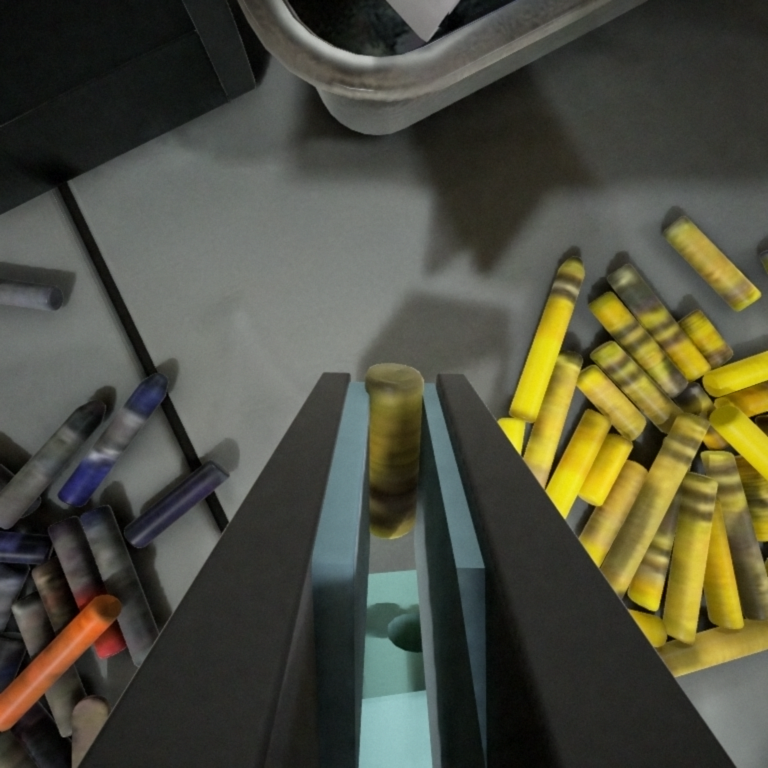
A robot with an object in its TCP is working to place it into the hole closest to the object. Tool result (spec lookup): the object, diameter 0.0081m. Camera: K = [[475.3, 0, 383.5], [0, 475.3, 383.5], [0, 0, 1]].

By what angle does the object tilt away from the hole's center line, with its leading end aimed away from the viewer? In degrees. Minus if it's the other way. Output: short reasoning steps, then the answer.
If it were straight, the object would be seen about 63° from end-on
It's seen about 48° from end-on
Its back end leans 63 - 48 = 15° toward the viewer, so its leading end points away from the viewer
Answer: 15
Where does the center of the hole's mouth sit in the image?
[415, 631]
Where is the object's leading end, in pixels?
[390, 527]
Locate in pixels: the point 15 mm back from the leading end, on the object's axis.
[393, 447]
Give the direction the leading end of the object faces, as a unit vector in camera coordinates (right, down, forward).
[-0.02, 0.91, 0.42]
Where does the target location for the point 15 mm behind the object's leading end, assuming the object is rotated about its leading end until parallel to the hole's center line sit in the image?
[393, 437]
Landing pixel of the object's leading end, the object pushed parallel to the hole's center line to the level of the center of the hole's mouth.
[387, 632]
